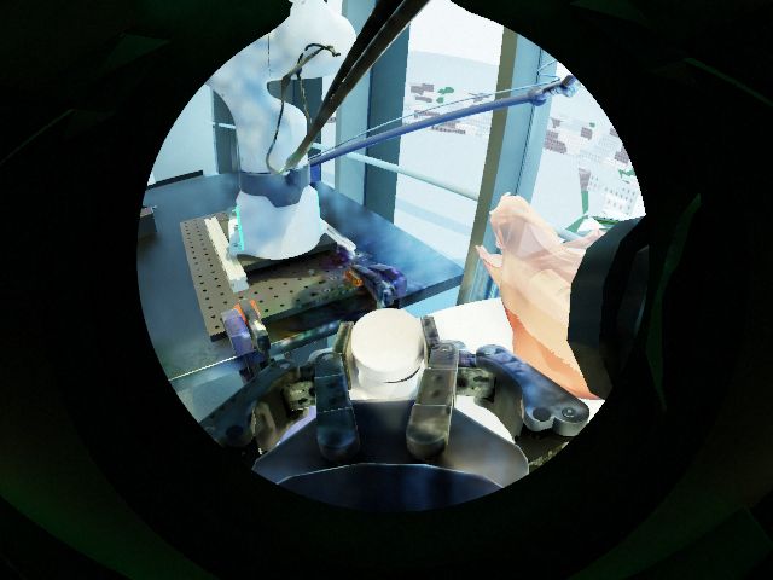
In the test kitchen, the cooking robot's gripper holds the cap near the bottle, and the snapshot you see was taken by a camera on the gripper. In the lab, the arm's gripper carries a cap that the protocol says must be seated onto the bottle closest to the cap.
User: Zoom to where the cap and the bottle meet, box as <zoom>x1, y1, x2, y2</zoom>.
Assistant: <zoom>320, 290, 450, 420</zoom>
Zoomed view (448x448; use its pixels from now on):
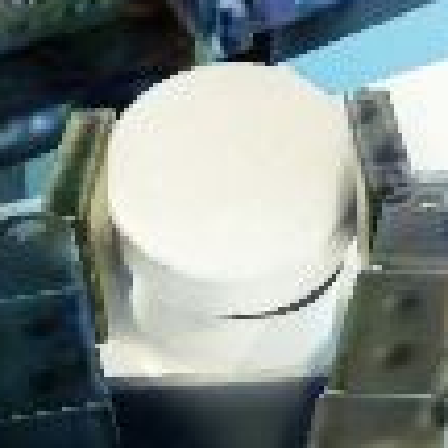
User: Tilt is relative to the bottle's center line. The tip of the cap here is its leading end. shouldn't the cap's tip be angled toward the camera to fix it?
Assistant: yes
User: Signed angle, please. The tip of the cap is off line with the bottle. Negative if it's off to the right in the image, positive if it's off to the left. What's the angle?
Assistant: -7°
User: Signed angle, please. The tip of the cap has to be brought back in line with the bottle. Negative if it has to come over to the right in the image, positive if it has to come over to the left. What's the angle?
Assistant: 7°
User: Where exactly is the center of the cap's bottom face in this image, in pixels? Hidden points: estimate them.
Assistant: (234, 205)
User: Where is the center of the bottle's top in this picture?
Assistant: (240, 238)
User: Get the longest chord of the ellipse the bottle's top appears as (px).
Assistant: 211 px
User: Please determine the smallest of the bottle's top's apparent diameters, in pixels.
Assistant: 150 px
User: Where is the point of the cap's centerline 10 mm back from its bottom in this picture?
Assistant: (230, 171)
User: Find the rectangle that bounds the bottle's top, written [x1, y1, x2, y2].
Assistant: [134, 166, 344, 319]
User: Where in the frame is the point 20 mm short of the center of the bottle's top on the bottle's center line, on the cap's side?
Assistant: (252, 148)
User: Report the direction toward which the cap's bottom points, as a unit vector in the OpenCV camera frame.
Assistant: [0.06, 0.66, 0.75]
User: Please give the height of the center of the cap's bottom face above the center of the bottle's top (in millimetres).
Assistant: 7.5 mm
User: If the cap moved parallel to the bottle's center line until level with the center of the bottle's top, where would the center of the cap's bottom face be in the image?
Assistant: (230, 237)
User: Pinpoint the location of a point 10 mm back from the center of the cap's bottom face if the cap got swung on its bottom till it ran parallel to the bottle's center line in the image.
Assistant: (239, 159)
